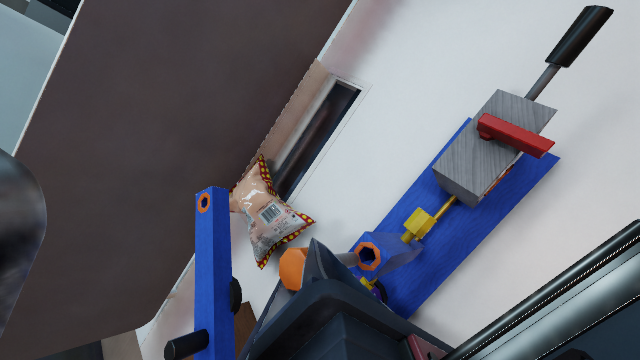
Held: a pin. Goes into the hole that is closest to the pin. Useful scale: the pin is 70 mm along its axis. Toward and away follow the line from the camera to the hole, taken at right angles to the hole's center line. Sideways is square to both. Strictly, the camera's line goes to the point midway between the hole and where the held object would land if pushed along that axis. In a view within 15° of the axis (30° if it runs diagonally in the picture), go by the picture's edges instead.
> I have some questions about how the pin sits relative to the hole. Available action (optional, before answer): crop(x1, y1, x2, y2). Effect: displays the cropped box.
crop(310, 210, 410, 310)
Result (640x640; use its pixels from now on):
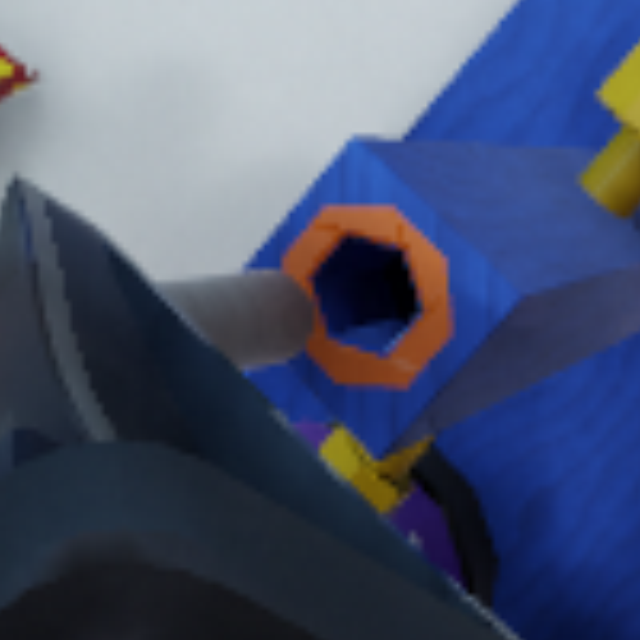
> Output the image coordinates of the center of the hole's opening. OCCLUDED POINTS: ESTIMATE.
(364, 294)
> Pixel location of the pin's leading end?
(291, 312)
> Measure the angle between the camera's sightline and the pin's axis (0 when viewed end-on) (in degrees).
27 degrees
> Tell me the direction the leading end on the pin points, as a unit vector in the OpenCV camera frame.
[0.57, 0.20, 0.79]
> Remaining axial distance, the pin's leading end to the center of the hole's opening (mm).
6 mm
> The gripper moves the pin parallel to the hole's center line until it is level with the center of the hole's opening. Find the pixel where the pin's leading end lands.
(310, 308)
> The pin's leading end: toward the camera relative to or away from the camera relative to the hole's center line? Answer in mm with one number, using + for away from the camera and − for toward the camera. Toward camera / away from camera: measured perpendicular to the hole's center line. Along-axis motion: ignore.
7
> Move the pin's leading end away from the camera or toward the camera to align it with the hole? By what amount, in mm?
toward, 7 mm
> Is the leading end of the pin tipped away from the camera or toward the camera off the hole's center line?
toward
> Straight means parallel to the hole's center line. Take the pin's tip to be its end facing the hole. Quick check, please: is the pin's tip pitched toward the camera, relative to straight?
Yes
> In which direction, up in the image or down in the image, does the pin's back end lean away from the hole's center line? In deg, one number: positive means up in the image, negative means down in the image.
1
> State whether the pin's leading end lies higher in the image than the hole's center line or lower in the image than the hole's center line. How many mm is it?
0 mm
